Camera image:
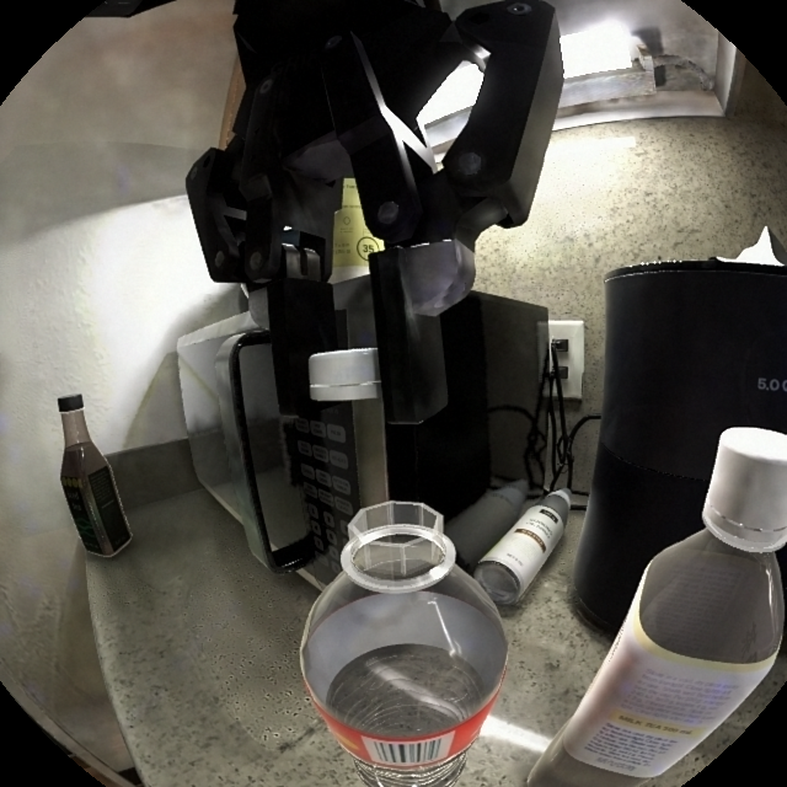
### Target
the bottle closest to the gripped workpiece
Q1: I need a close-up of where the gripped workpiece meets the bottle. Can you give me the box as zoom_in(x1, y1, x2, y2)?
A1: zoom_in(230, 240, 570, 580)
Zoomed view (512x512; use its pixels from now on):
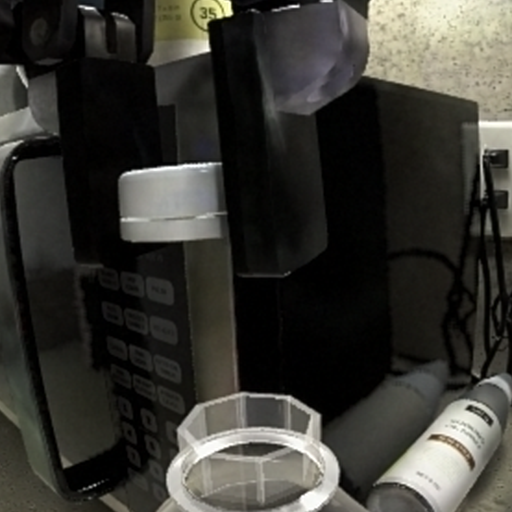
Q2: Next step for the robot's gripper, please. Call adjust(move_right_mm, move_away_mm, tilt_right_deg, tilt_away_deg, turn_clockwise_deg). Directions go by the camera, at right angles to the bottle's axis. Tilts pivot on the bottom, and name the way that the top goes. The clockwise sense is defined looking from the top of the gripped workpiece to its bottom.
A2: adjust(5.7, -17.1, 1, -4, 0)
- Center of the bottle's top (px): (249, 422)
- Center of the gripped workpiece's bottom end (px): (202, 232)
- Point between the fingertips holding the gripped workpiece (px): (198, 262)
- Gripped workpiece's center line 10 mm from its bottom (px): (197, 175)
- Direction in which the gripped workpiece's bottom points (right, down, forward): [0.08, 0.99, 0.09]
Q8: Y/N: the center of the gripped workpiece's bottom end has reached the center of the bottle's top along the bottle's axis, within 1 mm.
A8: No
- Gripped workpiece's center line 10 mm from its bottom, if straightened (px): (198, 175)
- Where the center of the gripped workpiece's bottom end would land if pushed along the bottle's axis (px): (213, 379)
